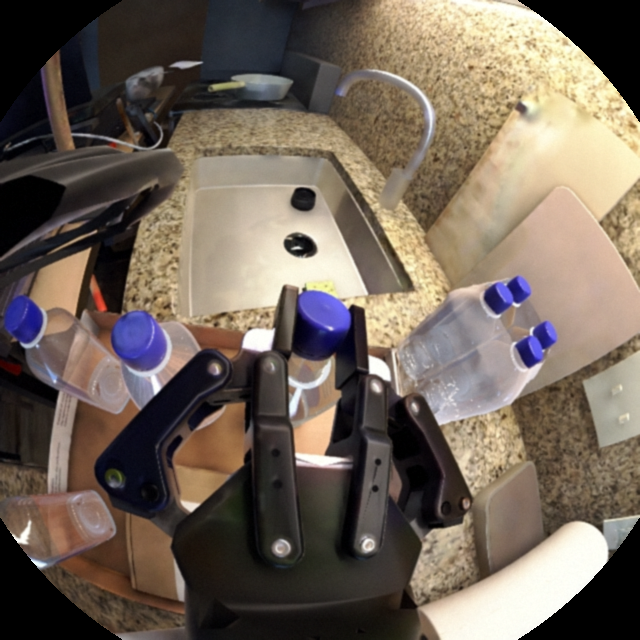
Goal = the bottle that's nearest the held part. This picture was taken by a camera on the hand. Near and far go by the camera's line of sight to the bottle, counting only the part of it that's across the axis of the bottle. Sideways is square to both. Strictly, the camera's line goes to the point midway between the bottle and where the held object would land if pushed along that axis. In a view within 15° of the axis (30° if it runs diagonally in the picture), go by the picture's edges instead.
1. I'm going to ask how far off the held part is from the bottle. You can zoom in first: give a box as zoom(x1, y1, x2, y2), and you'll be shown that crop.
zoom(240, 270, 360, 390)
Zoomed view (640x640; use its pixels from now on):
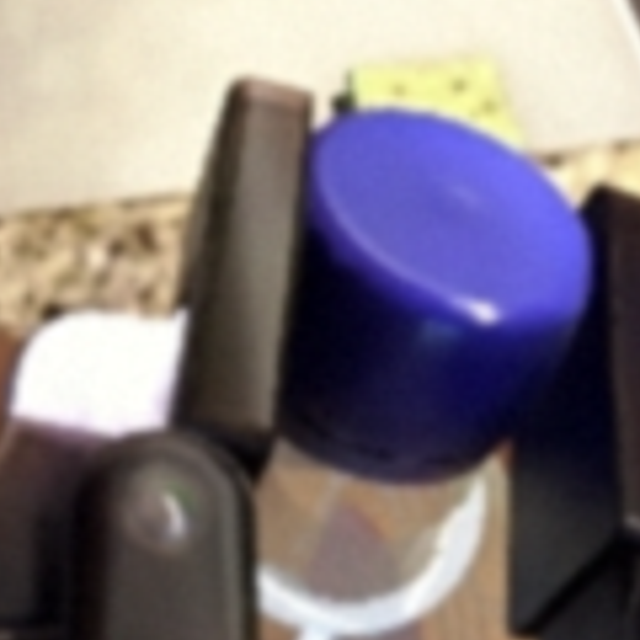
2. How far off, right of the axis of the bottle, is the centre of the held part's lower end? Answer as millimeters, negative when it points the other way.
-3.4
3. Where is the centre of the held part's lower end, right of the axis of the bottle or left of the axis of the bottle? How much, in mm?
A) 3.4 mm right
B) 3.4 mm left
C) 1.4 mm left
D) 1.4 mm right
B
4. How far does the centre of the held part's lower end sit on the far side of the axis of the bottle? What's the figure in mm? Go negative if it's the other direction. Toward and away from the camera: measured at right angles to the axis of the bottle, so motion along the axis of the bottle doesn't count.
1.7
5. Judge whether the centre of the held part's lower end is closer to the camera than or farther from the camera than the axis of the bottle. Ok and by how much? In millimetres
farther, 1.7 mm
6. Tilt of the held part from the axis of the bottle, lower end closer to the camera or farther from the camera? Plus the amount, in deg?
closer, 20°
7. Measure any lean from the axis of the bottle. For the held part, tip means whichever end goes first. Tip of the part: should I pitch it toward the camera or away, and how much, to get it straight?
Away, 20°
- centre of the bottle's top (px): (375, 428)
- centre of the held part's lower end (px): (367, 367)
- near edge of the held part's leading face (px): (313, 467)
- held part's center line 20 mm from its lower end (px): (446, 216)
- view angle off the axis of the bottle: 25°
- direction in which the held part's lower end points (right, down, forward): [-0.37, 0.70, 0.61]
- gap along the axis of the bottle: 7.7 mm
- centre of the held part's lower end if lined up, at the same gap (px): (392, 398)
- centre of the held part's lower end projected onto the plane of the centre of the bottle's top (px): (352, 399)
